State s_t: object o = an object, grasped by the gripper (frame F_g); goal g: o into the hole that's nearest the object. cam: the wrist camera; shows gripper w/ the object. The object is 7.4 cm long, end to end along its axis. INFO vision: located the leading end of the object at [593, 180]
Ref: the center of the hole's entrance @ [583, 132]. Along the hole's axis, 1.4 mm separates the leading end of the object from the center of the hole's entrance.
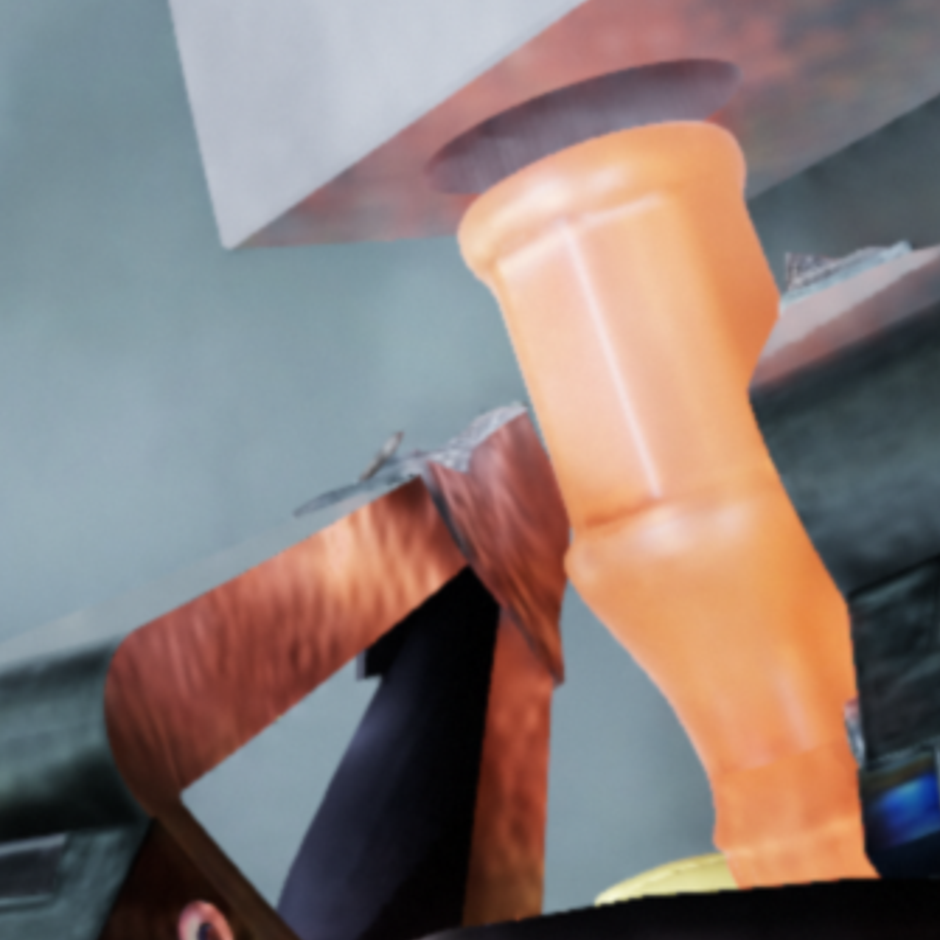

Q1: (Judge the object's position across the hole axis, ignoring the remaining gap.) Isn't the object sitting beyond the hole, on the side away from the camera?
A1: Yes

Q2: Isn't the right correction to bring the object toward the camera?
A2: Yes

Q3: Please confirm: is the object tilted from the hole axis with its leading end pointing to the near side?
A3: No

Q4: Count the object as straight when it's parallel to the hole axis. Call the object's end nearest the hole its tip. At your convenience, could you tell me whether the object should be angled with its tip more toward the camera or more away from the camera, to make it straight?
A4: Toward

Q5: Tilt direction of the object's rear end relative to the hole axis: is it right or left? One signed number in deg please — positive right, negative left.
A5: 1

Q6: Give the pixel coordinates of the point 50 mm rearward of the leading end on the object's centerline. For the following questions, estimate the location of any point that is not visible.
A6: [765, 644]

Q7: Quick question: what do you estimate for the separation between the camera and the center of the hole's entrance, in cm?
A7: 13.5 cm

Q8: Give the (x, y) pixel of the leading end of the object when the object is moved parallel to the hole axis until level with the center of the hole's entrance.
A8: [589, 168]
